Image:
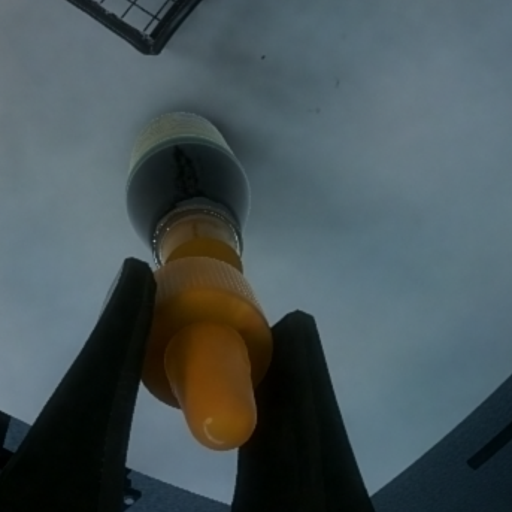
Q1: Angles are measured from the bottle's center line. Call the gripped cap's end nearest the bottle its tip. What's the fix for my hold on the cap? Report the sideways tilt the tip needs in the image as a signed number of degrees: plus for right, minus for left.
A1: 3.2°
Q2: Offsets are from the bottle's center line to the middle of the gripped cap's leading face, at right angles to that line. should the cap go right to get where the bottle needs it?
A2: yes
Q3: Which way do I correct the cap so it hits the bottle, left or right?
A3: right
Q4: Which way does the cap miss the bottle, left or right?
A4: left
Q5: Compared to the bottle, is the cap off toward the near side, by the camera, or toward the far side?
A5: Toward the near side, 6.9 mm.
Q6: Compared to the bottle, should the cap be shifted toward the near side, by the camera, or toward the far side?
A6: Toward the far side, 6.9 mm.
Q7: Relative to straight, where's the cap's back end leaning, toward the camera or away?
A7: It's leaning toward the camera.
